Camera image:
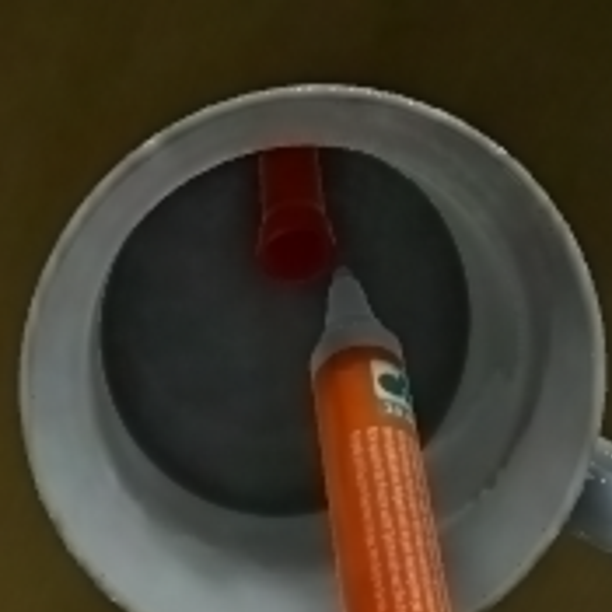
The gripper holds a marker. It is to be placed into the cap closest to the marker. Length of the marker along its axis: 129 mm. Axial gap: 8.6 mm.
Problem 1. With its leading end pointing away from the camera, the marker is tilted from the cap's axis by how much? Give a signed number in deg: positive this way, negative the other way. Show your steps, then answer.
If it were straight, the marker would be seen about 46° from end-on
It's seen about 38° from end-on
Its tail end leans 46 - 38 = 8° closer to the camera, so its leading end points farther from the camera
Answer: +8
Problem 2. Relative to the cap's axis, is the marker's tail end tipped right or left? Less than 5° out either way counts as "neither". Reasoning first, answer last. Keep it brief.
Leading end at (341, 272)
50 mm back along its center line: (371, 460)
If it were straight, that would be at (363, 489)
The difference has a component of 9.9 px right
At about 5.87 px/mm, that's 9.9 / 5.87 = 1.7 mm
Its tail end leans asin(1.7 / 50) = 2° that way, so its leading end points left
Answer: neither
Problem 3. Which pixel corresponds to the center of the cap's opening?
(296, 254)
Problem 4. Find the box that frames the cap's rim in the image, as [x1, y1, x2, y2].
[264, 230, 328, 278]
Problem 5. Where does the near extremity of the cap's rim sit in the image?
(293, 230)
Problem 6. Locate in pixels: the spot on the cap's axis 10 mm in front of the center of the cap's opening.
(299, 293)
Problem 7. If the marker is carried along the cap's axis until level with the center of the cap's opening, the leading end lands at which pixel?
(338, 239)
